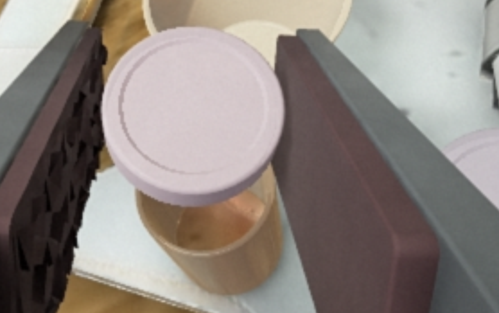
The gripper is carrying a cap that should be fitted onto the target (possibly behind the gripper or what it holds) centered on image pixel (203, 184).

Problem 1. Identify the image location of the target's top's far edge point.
(179, 124)
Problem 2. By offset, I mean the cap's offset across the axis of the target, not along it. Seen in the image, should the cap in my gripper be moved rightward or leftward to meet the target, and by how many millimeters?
Leftward, 2 mm
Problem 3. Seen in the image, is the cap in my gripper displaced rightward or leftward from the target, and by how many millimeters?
Rightward, 2 mm
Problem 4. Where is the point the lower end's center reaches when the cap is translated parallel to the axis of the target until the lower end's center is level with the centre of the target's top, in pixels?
(205, 159)
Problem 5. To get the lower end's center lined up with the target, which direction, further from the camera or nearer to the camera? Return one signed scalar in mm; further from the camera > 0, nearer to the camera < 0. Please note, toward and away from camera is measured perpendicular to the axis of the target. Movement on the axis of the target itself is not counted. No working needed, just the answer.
-4
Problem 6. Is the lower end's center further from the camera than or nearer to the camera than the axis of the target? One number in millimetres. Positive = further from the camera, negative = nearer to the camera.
4
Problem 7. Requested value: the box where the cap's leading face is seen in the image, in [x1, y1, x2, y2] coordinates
[104, 45, 279, 207]
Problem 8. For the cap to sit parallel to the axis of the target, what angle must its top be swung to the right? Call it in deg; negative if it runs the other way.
-10
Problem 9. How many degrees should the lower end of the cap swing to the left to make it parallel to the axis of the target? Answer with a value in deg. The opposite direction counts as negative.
-10
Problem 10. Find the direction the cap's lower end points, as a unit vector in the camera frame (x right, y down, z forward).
[0.00, 0.48, 0.88]
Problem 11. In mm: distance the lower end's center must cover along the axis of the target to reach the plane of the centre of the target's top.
14 mm
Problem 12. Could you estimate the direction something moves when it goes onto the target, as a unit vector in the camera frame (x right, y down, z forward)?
[0.20, 0.50, 0.84]
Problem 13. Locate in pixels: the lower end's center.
(191, 120)
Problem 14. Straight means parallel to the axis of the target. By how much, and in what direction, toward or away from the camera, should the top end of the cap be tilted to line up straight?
6° away from the camera
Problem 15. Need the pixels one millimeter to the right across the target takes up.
6.7
